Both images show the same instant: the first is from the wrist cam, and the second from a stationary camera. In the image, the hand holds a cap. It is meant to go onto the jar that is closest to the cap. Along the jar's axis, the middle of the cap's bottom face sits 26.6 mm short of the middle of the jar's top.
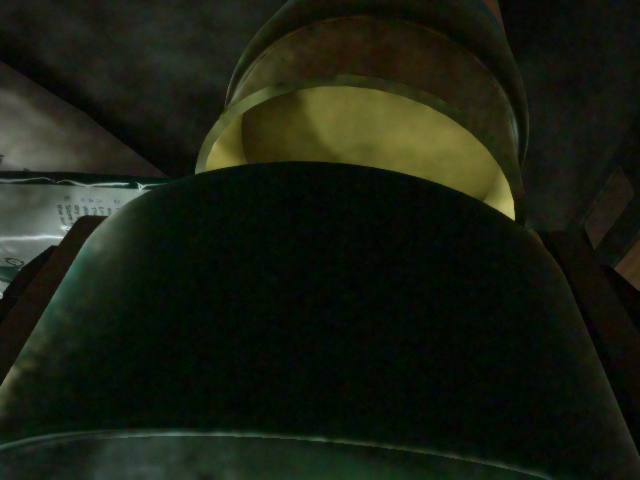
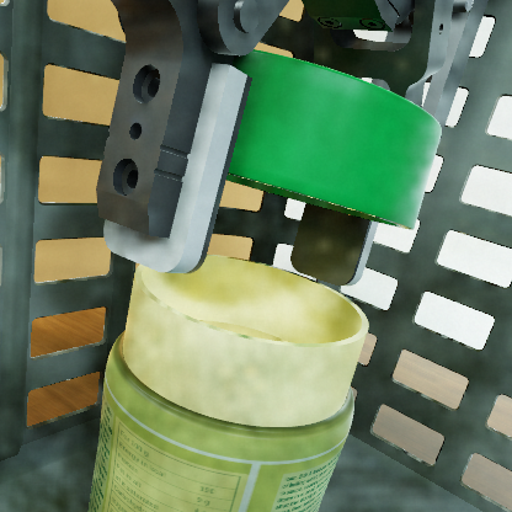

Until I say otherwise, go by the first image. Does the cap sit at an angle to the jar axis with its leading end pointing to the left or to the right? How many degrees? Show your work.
Leading end at (316, 354)
10 mm back along its center line: (311, 423)
If it were straight, that would be at (300, 423)
The difference has a component of 11.0 px to the right
At about 7.59 px/mm, that's 11.0 / 7.59 = 1.4 mm
Its back end leans asin(1.4 / 10) = 8° that way, so its leading end points to the left
Answer: Left, 8 deg

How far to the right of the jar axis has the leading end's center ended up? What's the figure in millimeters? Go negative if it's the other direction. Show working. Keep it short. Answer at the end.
Leading end at (316, 354), jar at (348, 229)
Gap along the axis ≈ 26.6 mm
Pushed straight on, it lands at (346, 227)
Its miss has a component of 2.2 px to the left
Scale that way ≈ 5.22 px/mm
Offset = 2.2 / 5.22 = 0.4 mm
Answer: -0.4

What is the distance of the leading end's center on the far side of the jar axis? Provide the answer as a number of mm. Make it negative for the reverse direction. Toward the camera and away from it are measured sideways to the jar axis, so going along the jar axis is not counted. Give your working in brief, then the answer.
The first image: leading end at (316, 354), jar at (348, 229)
The second image: leading end at (274, 191), jar at (253, 292)
Let g be the gap along the axis, d the offset away from the first image's camera, and s the offset to the right in the first image
s ≈ -0.4 mm
In the first image it looks 19.1 mm out along the axis: 0.73 g + 0.68 d = 19.1
In the second image it looks 25.3 mm out along the axis: 0.95 g - 0.2 d + 0.24 s = 25.3
Solving: g = 26.6 mm, d = -0.5 mm
Answer: -0.5

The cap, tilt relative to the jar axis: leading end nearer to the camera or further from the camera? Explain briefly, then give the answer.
If it were straight, the cap would be seen about 65° from end-on
It's seen about 61° from end-on
Its back end leans 65 - 61 = 4° nearer to the camera, so its leading end points further from the camera
Answer: Further
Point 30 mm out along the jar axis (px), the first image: (314, 378)
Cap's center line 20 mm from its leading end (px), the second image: (298, 109)
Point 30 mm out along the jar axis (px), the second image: (280, 178)
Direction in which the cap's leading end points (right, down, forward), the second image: [-0.27, 0.95, 0.17]
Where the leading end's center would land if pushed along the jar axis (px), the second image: (250, 291)
